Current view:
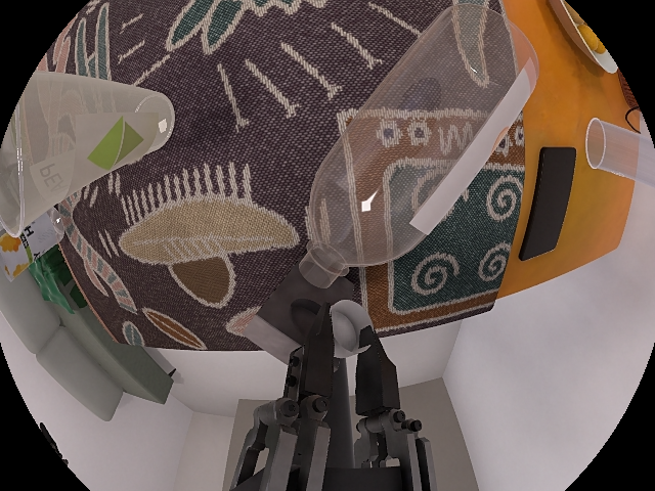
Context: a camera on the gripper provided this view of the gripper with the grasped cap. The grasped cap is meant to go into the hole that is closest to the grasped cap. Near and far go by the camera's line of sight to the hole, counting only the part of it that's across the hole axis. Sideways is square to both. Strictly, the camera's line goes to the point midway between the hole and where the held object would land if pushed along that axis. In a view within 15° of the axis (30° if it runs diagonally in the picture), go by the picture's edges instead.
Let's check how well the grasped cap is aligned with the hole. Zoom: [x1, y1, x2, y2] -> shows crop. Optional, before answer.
[250, 230, 410, 390]
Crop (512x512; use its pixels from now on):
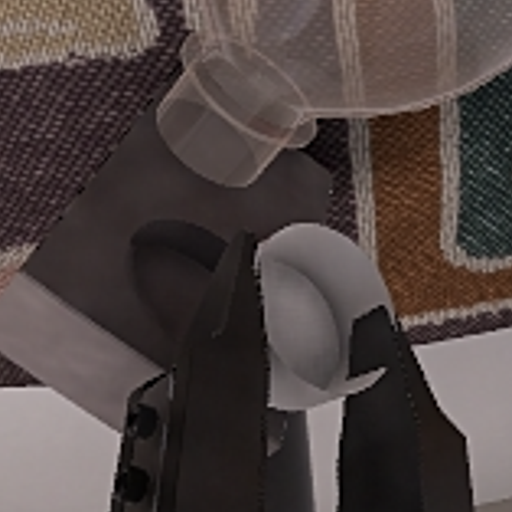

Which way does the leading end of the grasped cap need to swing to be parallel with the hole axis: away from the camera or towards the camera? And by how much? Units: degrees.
15° towards

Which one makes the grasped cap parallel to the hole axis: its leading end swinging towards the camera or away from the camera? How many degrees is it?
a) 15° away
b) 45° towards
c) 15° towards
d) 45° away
c

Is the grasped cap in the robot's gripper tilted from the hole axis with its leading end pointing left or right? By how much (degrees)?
10° left

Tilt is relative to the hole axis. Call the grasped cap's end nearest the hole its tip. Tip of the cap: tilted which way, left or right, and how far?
10° to the left

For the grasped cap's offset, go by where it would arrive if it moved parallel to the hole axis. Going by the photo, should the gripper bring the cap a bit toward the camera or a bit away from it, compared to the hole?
A bit away from the camera, 2 mm.

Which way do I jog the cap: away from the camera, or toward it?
away

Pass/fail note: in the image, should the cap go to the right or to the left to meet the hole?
To the left

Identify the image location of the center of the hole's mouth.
(204,286)

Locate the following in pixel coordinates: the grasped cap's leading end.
(278,331)

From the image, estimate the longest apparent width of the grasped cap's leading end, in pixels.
166

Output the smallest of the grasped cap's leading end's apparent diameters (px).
128

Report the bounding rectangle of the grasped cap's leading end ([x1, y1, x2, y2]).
[206, 254, 343, 412]

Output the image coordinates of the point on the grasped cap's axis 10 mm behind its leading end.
(310,315)

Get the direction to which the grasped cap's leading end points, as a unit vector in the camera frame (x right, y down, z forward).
[-0.56, 0.55, 0.63]

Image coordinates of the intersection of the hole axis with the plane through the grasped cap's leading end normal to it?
(223,266)

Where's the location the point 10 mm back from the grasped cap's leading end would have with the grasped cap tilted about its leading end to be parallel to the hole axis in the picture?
(310,301)

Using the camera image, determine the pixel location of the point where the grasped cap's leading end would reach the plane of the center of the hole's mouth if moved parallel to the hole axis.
(257,350)

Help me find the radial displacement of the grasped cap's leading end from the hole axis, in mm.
17
